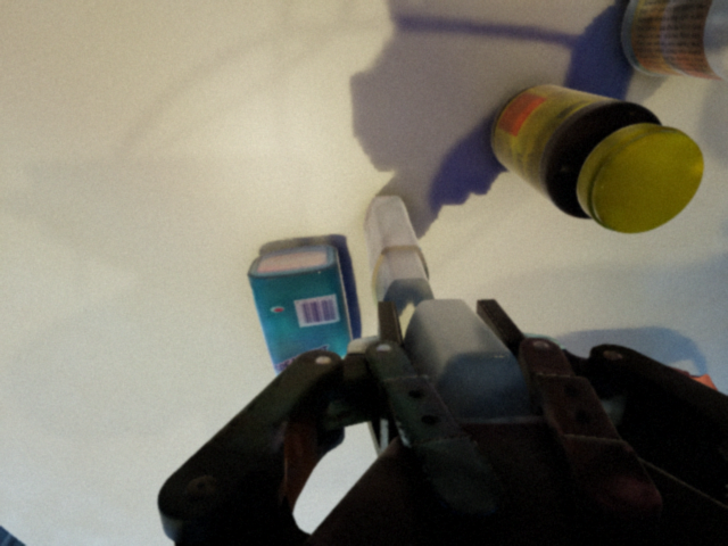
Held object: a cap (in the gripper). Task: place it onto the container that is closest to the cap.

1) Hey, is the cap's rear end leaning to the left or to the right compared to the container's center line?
right
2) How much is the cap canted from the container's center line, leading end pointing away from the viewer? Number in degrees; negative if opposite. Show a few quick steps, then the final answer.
If it were straight, the cap would be seen about 44° from end-on
It's seen about 29° from end-on
Its rear end leans 44 - 29 = 15° toward the viewer, so its leading end points away from the viewer
Answer: 15
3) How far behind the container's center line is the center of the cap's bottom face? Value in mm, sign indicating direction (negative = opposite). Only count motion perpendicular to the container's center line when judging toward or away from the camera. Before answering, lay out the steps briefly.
Leading end at x=440, y=357, container at x=408, y=316
Gap along the axis ≈ 33.4 mm
Pushed straight on, it lands at x=424, y=305
Its miss has a component of 6.8 px toward the viewer
Scale that way ≈ 1.82 px/mm
Offset = 6.8 / 1.82 = 3.7 mm
Answer: -3.7
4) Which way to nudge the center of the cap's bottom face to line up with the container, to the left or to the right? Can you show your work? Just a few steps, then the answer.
Leading end at x=440, y=357, container at x=408, y=316
Gap along the axis ≈ 33.4 mm
Pushed straight on, it lands at x=424, y=305
Its miss has a component of 18.8 px to the right
Scale that way ≈ 2.27 px/mm
Offset = 18.8 / 2.27 = 8.3 mm
Answer: left
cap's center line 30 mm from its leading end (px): x=464, y=403
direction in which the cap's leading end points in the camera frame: [-0.05, -0.25, 0.97]
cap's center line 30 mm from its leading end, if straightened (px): x=461, y=424
